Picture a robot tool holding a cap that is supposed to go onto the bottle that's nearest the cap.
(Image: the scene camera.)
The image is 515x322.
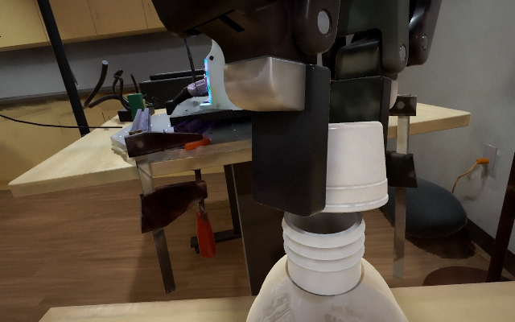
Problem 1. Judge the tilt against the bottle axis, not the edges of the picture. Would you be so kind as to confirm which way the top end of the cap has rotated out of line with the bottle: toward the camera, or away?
Away
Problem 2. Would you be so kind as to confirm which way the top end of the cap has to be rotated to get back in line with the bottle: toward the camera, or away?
Toward
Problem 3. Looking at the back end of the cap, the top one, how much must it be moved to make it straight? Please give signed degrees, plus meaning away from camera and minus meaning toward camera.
-14°
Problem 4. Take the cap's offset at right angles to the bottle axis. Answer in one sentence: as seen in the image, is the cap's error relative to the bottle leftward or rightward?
Its error is rightward.
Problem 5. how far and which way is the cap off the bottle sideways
3 mm right
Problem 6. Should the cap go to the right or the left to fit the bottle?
It should go to the left.
